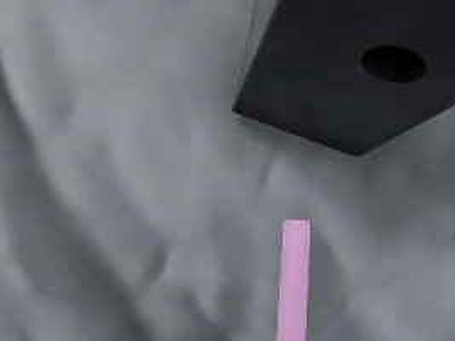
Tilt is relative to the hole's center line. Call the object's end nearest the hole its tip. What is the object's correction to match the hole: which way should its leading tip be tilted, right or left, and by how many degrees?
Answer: Right, 13 degrees
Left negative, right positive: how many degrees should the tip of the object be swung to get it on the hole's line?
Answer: 13°
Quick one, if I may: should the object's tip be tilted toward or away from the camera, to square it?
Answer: Away
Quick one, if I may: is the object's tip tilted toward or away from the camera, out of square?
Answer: Toward
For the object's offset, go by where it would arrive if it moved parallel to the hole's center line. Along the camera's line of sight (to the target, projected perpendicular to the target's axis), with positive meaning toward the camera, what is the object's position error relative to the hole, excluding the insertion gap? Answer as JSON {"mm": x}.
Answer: {"mm": 1.9}
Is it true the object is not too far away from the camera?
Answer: Yes
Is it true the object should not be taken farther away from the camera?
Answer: No
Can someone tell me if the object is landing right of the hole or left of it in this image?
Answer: It's landing left of it.
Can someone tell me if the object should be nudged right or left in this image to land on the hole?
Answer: It should be nudged right.
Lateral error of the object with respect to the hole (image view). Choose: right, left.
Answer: Left
